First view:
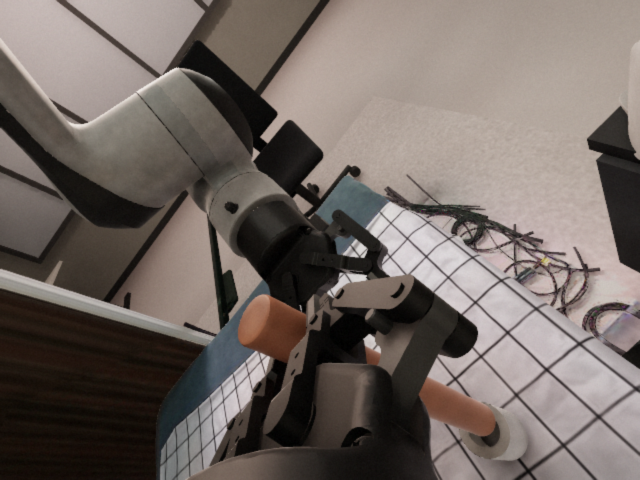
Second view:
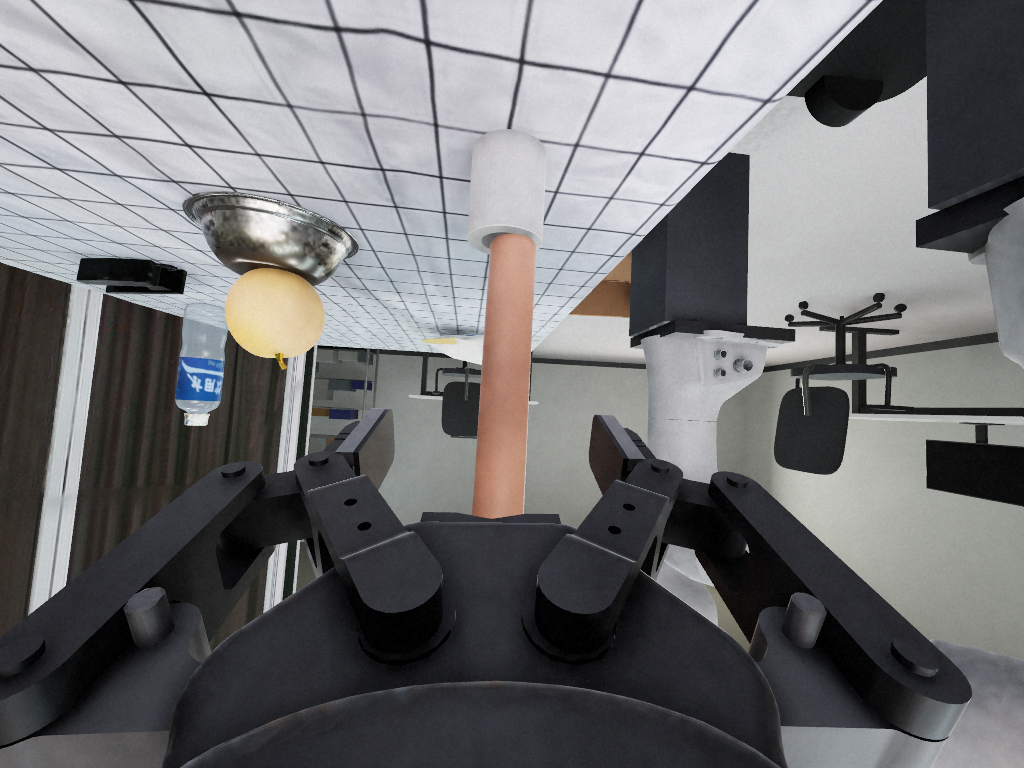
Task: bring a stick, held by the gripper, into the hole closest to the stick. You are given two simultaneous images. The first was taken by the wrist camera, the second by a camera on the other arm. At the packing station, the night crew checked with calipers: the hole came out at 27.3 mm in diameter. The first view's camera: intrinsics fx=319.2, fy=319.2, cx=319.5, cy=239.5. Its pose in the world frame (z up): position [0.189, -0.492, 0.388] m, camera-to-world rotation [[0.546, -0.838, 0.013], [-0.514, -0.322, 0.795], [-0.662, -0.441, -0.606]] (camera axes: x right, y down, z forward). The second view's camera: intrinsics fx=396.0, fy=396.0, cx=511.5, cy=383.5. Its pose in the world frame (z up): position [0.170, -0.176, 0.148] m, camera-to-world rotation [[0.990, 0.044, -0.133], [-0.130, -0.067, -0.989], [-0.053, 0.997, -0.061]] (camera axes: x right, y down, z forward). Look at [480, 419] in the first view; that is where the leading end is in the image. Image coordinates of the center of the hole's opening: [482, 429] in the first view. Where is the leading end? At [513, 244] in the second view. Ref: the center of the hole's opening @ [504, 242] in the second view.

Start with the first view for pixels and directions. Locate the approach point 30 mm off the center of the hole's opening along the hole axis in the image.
[469, 426]

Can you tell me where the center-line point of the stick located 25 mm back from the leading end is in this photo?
[467, 413]

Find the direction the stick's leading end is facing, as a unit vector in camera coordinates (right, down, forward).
[0.70, 0.49, 0.52]

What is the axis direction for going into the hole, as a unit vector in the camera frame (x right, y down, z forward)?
[0.66, 0.44, 0.61]

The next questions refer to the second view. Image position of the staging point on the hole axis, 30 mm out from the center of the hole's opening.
[502, 293]

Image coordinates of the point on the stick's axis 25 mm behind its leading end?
[511, 286]

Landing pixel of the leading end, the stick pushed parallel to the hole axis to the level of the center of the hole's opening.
[513, 239]

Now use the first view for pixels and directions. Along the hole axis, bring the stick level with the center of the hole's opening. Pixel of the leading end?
[481, 419]

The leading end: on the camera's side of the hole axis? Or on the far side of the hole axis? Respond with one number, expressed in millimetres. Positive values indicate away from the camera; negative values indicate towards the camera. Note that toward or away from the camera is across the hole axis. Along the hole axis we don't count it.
+1

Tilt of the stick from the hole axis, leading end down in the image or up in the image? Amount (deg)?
down, 3.9°

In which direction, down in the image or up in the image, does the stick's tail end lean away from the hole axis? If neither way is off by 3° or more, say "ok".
up

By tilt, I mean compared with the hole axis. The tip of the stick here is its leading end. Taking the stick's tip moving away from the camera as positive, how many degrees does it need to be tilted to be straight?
4.9°

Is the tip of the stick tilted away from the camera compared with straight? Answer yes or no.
no

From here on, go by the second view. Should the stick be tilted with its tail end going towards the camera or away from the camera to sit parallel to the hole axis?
away

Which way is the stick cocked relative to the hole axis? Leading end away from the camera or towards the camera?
away
